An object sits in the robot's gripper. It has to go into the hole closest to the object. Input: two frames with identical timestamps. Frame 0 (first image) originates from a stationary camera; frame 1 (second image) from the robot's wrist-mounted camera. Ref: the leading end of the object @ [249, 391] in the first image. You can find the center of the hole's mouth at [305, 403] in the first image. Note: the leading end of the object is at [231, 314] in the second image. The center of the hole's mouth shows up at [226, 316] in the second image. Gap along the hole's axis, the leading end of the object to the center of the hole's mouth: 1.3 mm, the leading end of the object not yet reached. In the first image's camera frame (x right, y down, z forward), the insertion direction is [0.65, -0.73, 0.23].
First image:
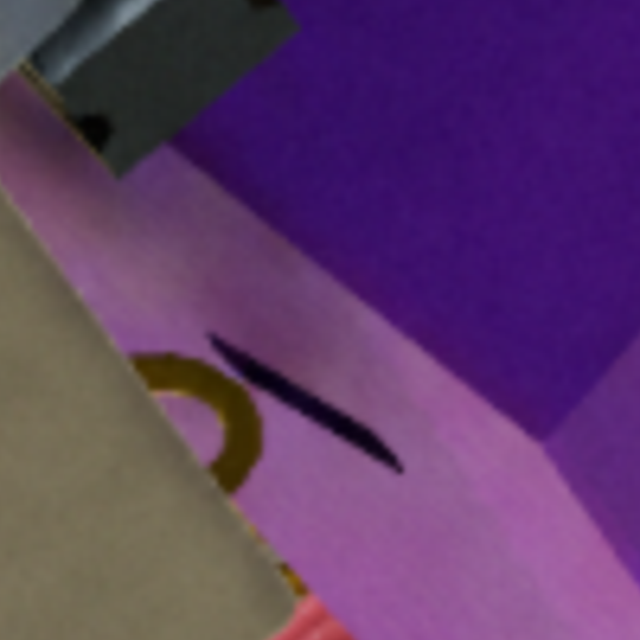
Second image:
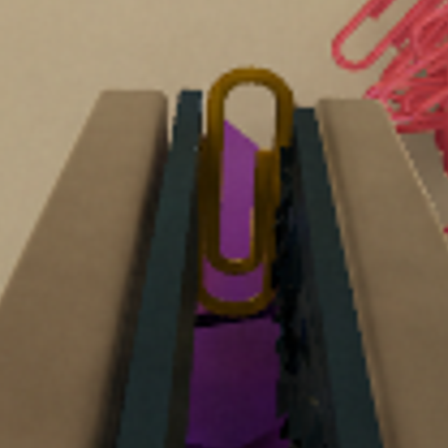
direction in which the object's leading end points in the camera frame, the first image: [0.85, -0.40, 0.33]
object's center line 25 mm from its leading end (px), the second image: [241, 111]
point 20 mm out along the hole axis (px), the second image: [188, 128]
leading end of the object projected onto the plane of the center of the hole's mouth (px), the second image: [234, 325]
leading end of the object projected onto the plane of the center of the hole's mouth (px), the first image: [271, 366]

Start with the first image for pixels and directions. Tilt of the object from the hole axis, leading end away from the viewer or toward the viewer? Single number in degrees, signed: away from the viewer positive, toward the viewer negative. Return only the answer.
8

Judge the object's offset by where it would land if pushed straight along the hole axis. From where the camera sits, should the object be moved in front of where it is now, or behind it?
behind

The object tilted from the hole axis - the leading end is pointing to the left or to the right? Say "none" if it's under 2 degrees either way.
right

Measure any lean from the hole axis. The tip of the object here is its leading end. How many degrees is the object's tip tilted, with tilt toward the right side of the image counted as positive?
21°
